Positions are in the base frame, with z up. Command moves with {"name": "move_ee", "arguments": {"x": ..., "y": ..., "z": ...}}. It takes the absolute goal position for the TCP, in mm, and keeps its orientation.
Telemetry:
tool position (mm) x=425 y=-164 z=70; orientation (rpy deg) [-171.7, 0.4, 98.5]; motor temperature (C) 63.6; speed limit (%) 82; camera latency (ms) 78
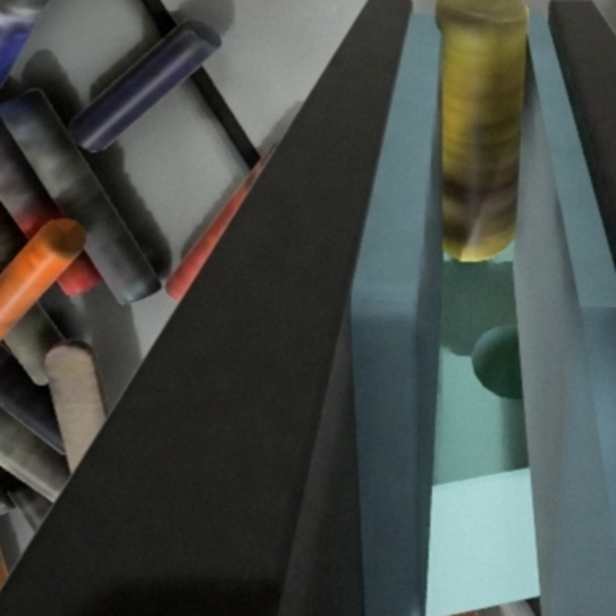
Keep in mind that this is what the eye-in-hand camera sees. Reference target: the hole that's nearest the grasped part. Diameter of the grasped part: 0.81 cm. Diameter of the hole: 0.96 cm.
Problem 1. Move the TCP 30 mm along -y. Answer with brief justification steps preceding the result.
Now at x=425 y=-164 z=70
Move by x=0 y=-30 z=0
x: 425 + 0 = 425
y: -164 - 30 = -194
z: 70 + 0 = 70
Answer: {"name": "move_ee", "arguments": {"x": 425, "y": -194, "z": 70}}
